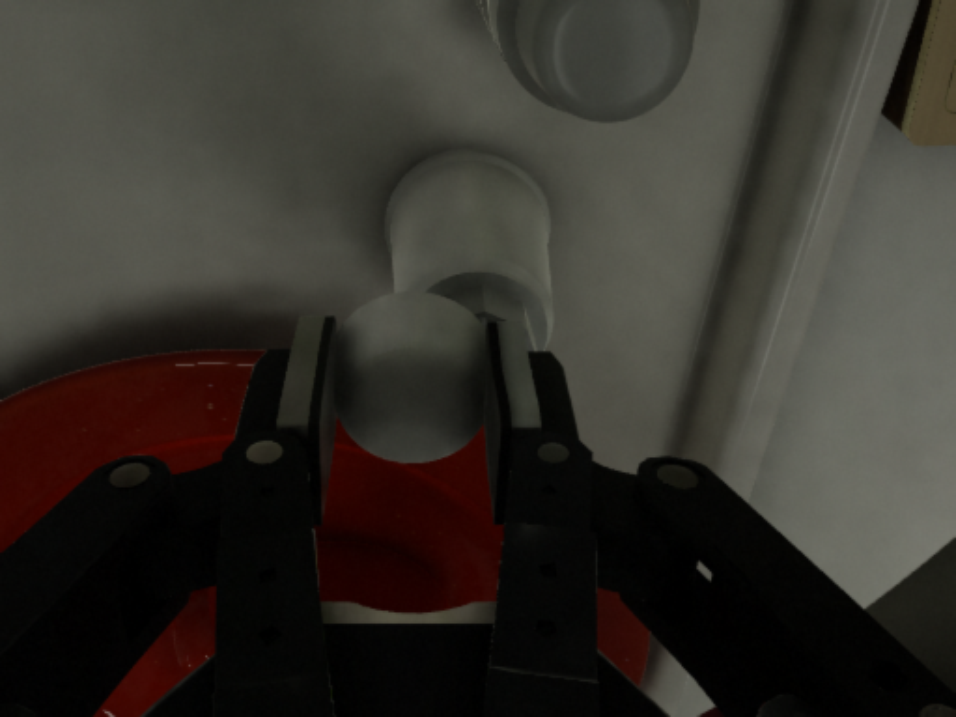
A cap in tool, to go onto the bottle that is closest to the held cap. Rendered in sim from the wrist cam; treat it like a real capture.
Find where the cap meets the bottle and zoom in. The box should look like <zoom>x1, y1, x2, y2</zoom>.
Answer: <zoom>200, 70, 610, 480</zoom>
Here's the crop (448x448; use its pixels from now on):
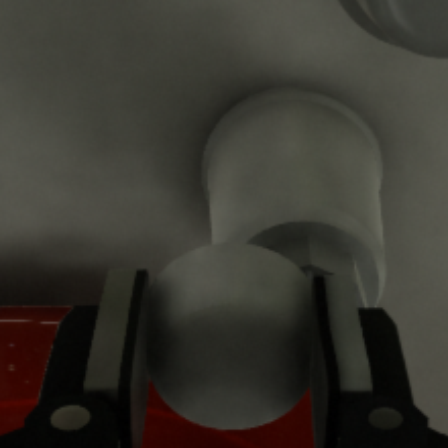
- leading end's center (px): [232, 320]
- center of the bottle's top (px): [304, 321]
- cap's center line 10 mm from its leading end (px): [232, 352]
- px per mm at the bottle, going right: 5.1
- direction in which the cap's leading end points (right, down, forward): [-0.05, -0.54, 0.84]
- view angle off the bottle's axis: 35°
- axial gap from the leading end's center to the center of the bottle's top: 14.2 mm
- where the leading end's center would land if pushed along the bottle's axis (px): [233, 278]
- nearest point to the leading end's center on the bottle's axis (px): [308, 364]
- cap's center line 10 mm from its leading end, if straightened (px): [232, 353]
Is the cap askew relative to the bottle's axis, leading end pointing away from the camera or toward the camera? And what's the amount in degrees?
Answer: 1° away
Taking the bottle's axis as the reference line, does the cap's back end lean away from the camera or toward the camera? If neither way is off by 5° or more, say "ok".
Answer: ok
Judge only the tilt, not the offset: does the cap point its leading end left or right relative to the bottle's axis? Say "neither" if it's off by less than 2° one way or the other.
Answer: neither
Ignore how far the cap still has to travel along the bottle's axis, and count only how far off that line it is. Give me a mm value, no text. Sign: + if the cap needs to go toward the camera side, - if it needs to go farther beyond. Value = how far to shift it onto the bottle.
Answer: -10.6
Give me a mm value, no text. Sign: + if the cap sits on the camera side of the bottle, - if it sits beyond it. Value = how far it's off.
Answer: 10.6
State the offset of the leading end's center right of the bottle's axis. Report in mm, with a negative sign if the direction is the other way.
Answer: -13.6
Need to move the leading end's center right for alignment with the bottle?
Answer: yes
